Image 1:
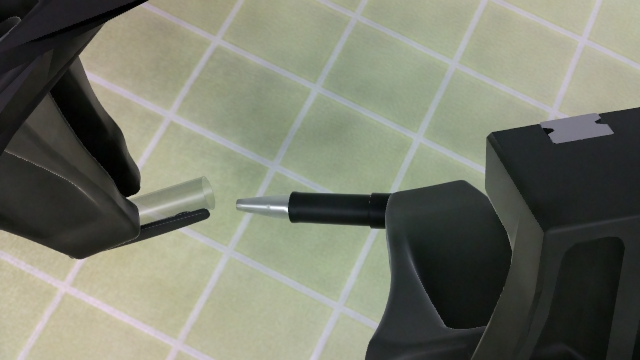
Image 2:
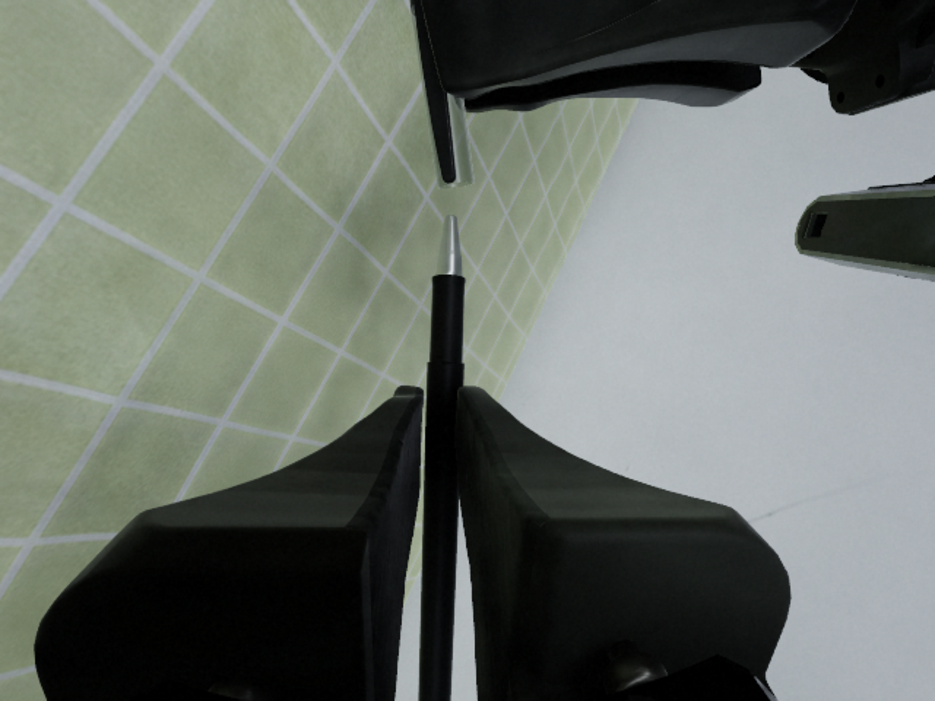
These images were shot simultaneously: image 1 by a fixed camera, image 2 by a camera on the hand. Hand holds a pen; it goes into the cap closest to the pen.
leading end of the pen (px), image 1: [237, 204]
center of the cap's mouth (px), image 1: [208, 192]
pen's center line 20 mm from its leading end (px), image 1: [309, 207]
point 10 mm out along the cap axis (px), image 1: [242, 182]
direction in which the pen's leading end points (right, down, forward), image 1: [-0.97, -0.03, 0.23]
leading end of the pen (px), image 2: [450, 216]
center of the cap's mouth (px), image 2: [456, 185]
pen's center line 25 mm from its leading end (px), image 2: [447, 315]
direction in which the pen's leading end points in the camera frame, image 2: [0.03, -1.00, 0.01]
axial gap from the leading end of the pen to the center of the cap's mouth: 0.76 cm
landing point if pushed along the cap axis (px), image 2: [446, 184]
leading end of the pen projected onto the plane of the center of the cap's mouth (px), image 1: [211, 212]
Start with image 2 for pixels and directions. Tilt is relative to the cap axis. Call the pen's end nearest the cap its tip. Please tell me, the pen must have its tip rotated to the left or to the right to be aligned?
To the left.
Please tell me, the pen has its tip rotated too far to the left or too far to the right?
Too far to the right.
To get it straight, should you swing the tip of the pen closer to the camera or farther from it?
closer
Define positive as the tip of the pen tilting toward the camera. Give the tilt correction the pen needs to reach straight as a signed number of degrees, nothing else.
16
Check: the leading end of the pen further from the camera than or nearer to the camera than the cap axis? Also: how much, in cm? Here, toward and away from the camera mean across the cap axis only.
0.57 cm nearer
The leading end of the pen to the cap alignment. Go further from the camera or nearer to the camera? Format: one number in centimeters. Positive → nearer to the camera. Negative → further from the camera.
-0.57
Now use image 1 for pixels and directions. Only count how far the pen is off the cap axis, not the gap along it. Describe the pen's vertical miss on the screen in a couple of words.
Too far down
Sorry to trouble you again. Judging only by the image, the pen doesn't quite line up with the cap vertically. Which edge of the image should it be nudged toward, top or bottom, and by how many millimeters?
Top, 5.4 mm
